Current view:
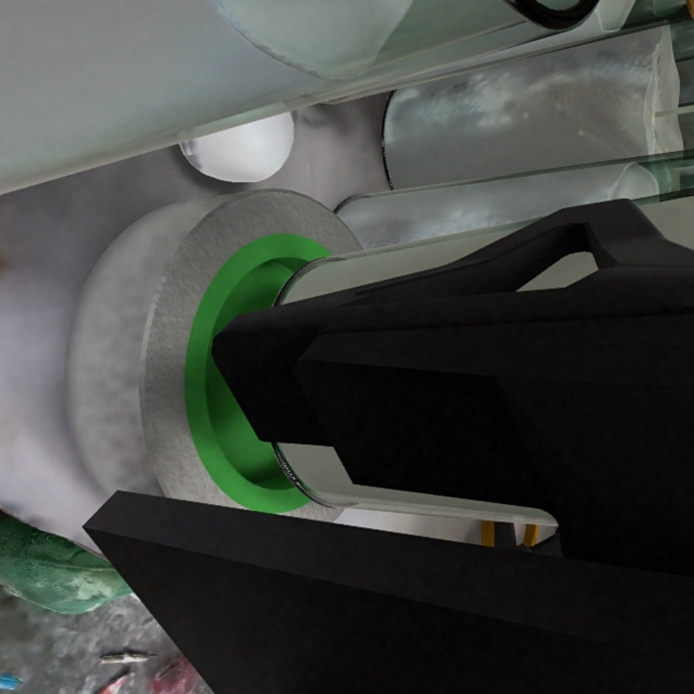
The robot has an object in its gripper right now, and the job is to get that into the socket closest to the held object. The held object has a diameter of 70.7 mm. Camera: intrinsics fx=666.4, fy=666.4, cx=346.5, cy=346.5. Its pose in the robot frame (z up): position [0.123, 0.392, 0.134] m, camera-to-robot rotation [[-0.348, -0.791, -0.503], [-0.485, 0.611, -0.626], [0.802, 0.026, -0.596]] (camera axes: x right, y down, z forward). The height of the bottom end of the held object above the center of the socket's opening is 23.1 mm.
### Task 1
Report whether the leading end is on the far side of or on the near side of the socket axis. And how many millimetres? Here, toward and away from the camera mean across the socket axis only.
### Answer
Near side, 5 mm
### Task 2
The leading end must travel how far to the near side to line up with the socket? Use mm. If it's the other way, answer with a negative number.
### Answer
-5
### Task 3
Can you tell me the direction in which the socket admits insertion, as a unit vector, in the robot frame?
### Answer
[0.00, 0.00, -1.00]
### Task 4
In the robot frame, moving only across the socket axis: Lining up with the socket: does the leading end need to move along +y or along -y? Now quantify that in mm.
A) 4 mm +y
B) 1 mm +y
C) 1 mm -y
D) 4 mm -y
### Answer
D
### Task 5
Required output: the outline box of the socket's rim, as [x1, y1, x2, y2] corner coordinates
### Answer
[205, 257, 360, 489]
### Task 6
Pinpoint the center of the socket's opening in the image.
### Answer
(293, 373)
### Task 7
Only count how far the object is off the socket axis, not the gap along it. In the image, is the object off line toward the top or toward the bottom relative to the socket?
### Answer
Toward the bottom
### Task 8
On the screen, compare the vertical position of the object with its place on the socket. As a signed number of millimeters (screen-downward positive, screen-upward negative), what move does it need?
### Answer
-1 mm
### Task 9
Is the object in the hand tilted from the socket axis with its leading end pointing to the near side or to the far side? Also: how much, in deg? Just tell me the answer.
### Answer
0°
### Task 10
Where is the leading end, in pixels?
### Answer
(343, 380)
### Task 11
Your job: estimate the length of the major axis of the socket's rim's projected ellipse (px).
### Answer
233 px
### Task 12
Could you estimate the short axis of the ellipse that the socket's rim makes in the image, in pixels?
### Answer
155 px
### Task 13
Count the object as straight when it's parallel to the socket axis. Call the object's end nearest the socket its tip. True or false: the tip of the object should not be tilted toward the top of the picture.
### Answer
False
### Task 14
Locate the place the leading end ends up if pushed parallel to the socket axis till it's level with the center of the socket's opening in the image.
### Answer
(283, 376)
